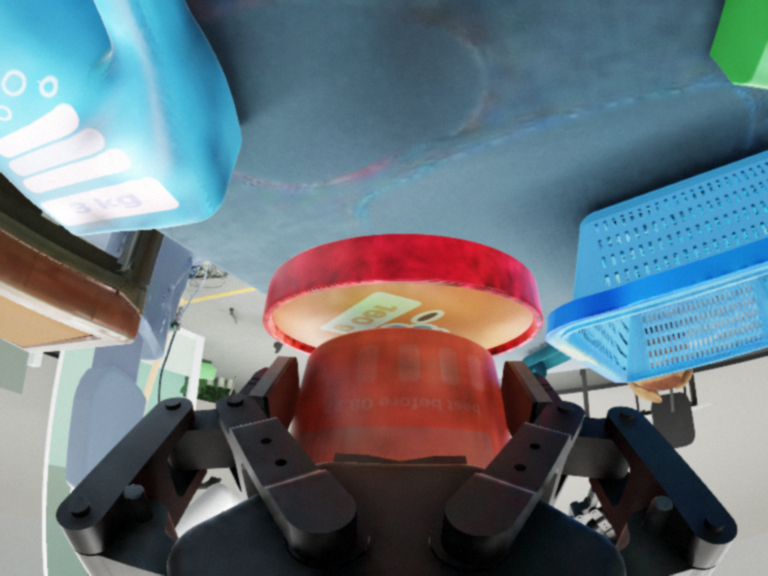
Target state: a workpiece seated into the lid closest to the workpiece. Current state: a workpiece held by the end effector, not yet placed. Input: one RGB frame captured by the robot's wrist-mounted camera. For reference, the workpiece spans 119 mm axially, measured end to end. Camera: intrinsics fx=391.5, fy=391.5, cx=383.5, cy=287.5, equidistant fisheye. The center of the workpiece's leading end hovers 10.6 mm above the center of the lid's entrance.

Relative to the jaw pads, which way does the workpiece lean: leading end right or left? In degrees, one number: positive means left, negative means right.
0
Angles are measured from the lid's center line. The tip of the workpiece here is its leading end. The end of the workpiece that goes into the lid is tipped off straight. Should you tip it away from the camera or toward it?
toward
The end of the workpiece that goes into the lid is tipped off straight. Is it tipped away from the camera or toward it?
away
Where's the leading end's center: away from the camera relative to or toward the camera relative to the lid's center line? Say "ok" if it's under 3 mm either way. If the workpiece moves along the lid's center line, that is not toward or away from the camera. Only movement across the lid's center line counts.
Away
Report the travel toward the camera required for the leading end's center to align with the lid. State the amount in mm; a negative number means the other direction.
15.6
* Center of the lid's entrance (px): (402, 338)
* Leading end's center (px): (400, 370)
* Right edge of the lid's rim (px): (530, 337)
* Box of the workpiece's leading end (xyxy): [307, 325, 494, 400]
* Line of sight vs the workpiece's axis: 67°
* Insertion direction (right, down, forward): [0.02, -0.92, 0.40]
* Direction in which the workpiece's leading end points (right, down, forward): [0.03, -0.82, 0.57]
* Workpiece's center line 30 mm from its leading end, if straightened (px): (399, 437)
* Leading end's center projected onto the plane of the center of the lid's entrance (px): (401, 347)
